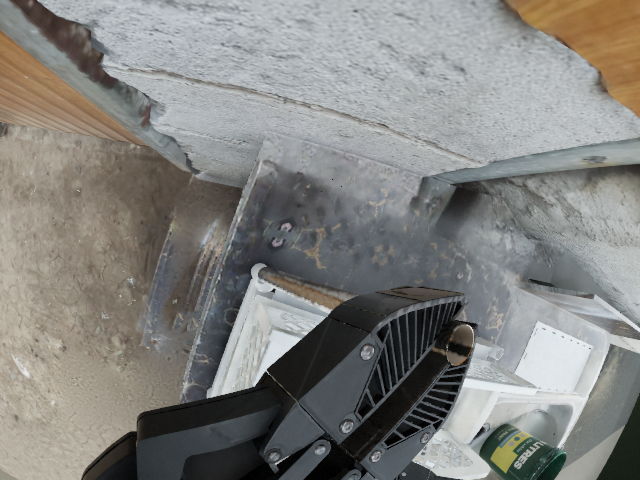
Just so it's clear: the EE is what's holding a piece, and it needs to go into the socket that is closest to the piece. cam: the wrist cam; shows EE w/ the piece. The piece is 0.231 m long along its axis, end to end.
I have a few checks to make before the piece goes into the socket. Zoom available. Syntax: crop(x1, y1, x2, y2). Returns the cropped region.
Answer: crop(210, 220, 310, 320)
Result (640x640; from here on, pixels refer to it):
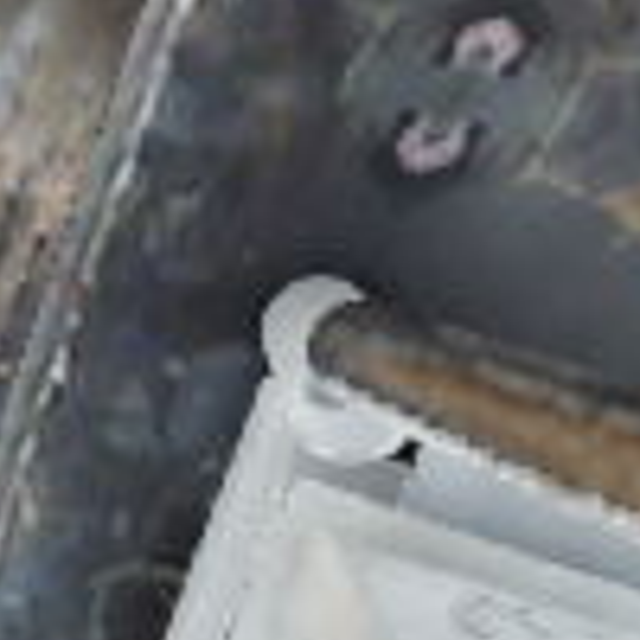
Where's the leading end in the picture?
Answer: (355, 351)
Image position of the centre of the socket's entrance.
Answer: (354, 401)
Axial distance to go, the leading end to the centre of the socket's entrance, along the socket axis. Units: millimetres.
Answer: Can't tell exactly from this far: roughly 0 to 8 mm. A closer look would settle it.
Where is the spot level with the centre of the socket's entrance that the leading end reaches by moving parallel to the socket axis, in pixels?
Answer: (353, 346)
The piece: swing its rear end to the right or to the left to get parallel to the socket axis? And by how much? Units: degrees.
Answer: Left, 10 degrees
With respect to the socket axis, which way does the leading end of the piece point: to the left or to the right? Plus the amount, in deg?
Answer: Left, 10 degrees
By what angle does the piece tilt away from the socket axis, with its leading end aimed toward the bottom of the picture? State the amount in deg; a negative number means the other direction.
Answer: 5
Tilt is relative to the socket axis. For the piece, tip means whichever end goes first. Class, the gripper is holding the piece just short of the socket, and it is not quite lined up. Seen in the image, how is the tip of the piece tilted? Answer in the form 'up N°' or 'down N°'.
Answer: down 5°
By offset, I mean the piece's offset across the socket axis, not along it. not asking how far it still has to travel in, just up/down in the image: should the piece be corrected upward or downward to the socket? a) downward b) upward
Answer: a
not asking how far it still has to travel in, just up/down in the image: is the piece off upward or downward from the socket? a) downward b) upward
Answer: b
